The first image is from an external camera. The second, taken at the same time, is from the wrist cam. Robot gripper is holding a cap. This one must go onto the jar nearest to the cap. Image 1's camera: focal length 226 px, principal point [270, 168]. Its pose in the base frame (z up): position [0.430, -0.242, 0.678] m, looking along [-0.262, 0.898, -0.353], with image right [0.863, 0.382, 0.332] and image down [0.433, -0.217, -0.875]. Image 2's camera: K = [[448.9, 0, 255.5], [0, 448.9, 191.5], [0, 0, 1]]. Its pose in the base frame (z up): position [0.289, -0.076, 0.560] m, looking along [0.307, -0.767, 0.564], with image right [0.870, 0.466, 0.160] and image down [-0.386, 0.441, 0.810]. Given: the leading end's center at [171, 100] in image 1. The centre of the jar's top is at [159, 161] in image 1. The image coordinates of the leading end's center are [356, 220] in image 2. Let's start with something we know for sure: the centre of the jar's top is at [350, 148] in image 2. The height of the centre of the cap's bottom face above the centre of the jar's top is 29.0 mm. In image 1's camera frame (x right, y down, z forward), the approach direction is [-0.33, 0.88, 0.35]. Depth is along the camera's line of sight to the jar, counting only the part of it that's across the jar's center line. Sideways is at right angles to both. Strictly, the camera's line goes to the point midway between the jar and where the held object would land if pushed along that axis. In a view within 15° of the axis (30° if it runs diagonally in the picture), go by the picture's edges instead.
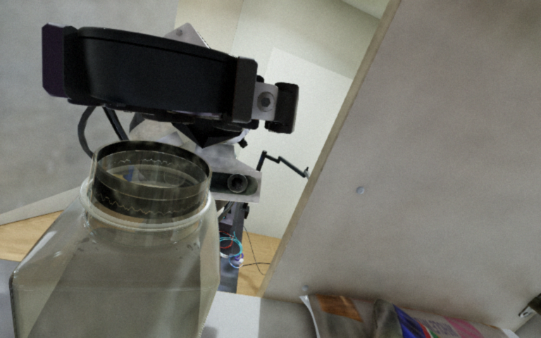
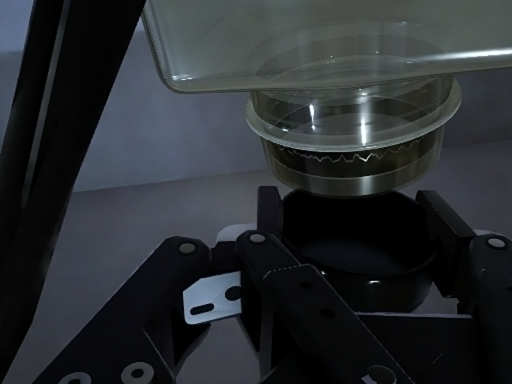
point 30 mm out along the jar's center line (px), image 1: [170, 96]
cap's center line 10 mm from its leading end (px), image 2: [352, 244]
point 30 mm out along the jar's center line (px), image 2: [353, 228]
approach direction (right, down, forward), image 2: [-0.16, -0.81, -0.56]
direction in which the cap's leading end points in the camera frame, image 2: [0.02, -0.85, -0.53]
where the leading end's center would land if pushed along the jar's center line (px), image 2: [353, 144]
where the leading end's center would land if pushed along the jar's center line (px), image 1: [160, 163]
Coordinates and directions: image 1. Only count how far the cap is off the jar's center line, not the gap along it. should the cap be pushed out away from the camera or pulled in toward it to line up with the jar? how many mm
pushed out away from the camera, 2.8 mm
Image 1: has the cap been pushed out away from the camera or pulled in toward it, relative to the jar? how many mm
pulled in toward the camera, 2.8 mm
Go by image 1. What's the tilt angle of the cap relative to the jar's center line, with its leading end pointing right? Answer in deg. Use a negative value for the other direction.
9
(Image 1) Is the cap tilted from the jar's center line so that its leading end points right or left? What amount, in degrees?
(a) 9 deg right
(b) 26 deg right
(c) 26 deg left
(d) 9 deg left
a
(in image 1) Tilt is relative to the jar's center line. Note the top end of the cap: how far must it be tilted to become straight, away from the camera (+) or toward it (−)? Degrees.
-6°
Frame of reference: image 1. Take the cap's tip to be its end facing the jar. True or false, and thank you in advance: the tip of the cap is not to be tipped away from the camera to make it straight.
False
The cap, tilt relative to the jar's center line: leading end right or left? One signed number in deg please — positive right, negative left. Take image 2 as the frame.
10
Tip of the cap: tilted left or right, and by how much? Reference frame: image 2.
Right by 10°
